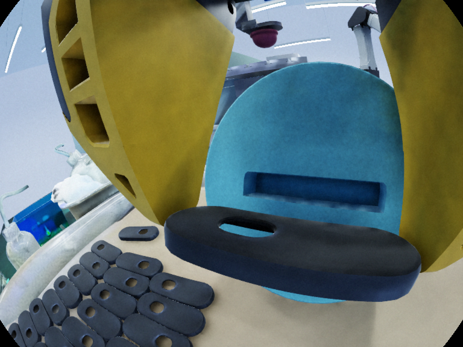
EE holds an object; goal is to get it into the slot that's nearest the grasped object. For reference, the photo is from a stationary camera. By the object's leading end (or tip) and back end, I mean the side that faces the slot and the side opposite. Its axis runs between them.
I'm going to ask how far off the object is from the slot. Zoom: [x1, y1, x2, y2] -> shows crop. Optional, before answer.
[203, 87, 463, 347]
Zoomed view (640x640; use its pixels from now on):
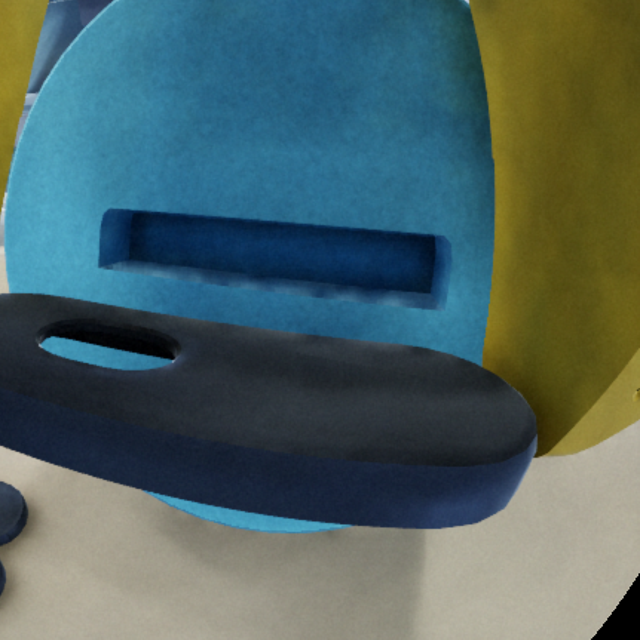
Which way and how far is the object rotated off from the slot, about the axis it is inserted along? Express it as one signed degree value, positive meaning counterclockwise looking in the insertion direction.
-1.8°
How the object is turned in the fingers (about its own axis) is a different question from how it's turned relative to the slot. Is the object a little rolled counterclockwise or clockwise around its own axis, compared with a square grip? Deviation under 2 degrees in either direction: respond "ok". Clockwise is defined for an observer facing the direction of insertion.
ok
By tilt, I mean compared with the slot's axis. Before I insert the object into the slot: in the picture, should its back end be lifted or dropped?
Lifted
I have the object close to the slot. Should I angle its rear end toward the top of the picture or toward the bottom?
Top
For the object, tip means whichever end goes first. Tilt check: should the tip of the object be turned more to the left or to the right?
right
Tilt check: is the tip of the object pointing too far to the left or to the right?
left
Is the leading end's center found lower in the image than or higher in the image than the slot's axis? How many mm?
4 mm lower
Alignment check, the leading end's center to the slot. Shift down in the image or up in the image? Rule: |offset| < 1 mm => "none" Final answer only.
Up
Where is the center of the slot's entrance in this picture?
(265, 256)
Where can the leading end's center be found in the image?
(228, 341)
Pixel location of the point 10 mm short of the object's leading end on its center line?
(213, 389)
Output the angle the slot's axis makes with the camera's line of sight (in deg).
11.5
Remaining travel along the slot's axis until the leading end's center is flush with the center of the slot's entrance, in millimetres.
Can't tell exactly from nearly end-on: probably 26 to 37 mm. A side view would help.
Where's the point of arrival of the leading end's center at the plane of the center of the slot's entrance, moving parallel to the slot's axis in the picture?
(272, 286)
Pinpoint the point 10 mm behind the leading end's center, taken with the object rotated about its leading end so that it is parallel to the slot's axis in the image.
(195, 381)
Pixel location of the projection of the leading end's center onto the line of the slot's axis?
(218, 294)
